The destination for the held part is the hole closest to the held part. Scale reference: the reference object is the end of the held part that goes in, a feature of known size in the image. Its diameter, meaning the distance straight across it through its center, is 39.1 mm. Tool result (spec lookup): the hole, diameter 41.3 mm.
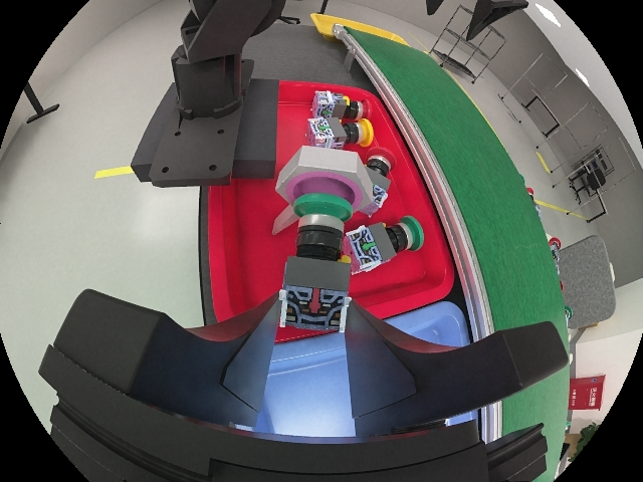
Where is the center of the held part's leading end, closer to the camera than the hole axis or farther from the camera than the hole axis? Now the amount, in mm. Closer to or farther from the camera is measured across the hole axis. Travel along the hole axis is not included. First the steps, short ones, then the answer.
Leading end at [323, 202], hole at [323, 196]
Gap along the axis ≈ 3.1 mm
Pushed straight in, it lands at [324, 199]
Its miss has a component of 2.7 px farther from the camera
Scale that way ≈ 0.82 px/mm
Offset = 2.7 / 0.82 = 3.3 mm
So: farther, 3.3 mm
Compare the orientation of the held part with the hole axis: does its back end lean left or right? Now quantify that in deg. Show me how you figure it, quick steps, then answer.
Leading end at [323, 202]
50 mm back along its center line: [315, 277]
If it were straight, that would be at [314, 275]
The difference has a component of 1.1 px right
At about 1.68 px/mm, that's 1.1 / 1.68 = 0.7 mm
Its back end leans asin(0.7 / 50) = 1° that way, so its leading end points left
So: right, 1°
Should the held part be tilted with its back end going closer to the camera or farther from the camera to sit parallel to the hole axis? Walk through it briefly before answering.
If it were straight, the held part would be seen about 58° from end-on
It's seen about 66° from end-on
Its back end leans 66 - 58 = 8° farther from the camera, so its leading end points closer to the camera
So: closer
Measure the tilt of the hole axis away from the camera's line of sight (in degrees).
56°
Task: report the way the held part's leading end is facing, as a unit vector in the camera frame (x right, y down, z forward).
[0.10, -0.96, 0.25]
